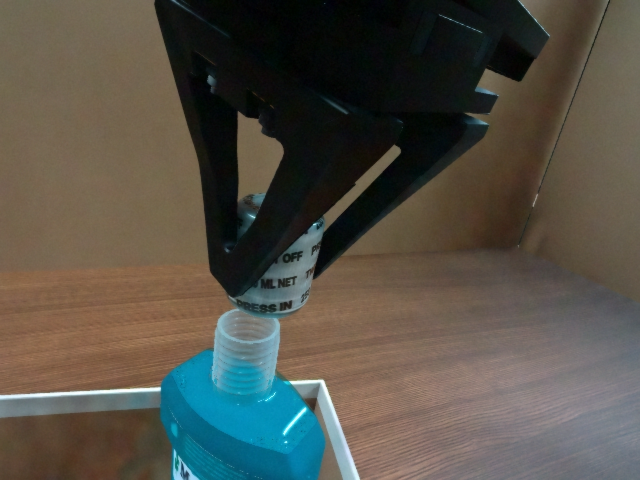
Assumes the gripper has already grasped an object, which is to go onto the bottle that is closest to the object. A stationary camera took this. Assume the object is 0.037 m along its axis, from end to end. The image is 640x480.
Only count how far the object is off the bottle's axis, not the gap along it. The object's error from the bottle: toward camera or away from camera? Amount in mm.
Away from camera, 4.6 mm.
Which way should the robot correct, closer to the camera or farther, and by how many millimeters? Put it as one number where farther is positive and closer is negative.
-4.6 mm
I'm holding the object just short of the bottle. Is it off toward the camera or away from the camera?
It's off away from the camera.
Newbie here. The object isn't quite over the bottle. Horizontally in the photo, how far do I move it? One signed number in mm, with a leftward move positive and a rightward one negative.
+4.6 mm
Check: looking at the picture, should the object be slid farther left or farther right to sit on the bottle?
Farther left
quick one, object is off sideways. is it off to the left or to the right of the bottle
to the right
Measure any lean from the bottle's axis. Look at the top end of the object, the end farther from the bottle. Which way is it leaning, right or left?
Right
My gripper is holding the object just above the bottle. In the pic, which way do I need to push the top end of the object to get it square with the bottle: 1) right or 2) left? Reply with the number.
2
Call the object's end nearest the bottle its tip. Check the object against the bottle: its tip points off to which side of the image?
Left
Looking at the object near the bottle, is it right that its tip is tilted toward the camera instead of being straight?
No
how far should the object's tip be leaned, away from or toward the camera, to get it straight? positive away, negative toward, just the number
-3°
